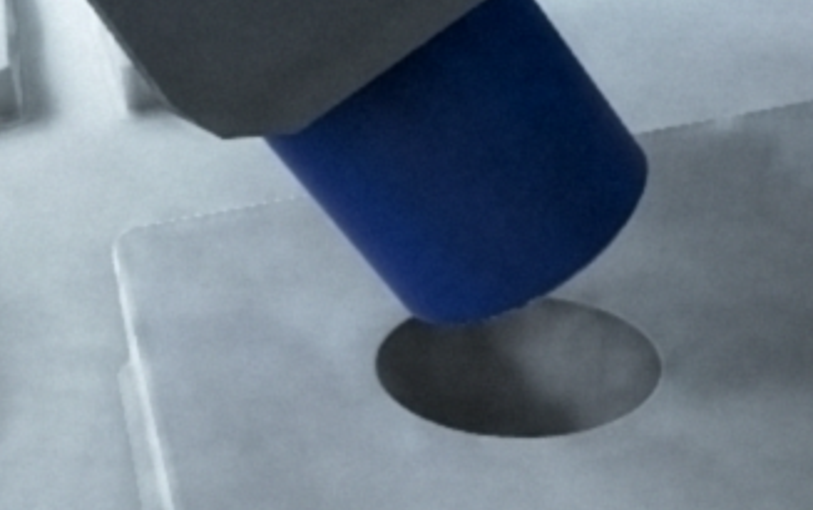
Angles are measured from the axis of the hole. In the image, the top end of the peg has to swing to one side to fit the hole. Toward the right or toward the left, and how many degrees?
Toward the right, 31°
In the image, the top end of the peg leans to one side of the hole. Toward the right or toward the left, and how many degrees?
Toward the left, 31°
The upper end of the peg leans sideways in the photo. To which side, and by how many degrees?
Left, 31°
